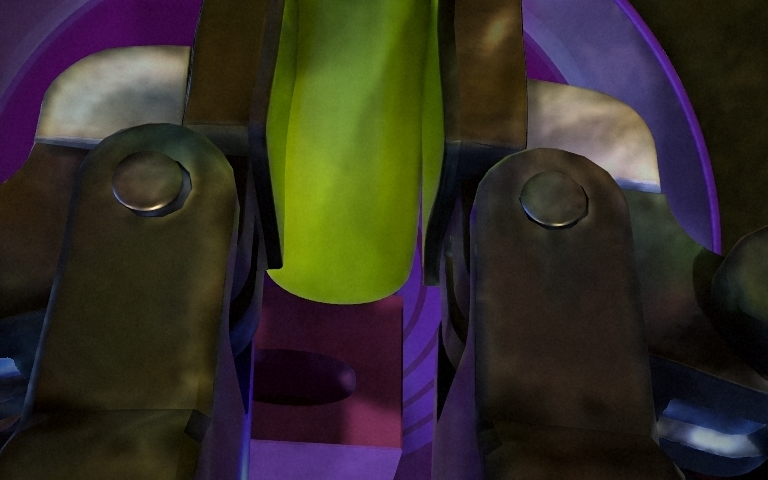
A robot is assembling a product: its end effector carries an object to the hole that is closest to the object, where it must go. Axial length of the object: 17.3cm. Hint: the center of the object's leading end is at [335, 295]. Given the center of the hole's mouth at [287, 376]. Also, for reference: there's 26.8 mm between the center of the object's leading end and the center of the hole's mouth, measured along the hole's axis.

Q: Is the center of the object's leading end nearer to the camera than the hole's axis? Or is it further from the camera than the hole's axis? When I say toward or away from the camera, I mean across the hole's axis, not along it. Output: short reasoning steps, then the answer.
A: Leading end at [335, 295], hole at [287, 376]
Gap along the axis ≈ 26.8 mm
Pushed straight in, it lands at [326, 370]
Its miss has a component of 9.4 px further from the camera
Scale that way ≈ 4.82 px/mm
Offset = 9.4 / 4.82 = 2.0 mm
Final answer: further
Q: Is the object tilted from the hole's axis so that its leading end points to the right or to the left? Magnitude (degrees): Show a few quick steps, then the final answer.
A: Leading end at [335, 295]
50 mm back along its center line: [356, 75]
If it were straight, that would be at [360, 76]
The difference has a component of 3.9 px to the left
At about 8.35 px/mm, that's 3.9 / 8.35 = 0.5 mm
Its rear end leans asin(0.5 / 50) = 1° that way, so its leading end points to the right
Final answer: 1° right
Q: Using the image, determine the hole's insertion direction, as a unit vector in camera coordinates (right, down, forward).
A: [-0.10, 0.57, 0.81]
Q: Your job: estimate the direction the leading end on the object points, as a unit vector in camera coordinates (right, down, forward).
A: [-0.09, 0.58, 0.81]
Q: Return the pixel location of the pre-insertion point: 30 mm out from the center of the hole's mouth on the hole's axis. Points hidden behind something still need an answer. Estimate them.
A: [290, 292]
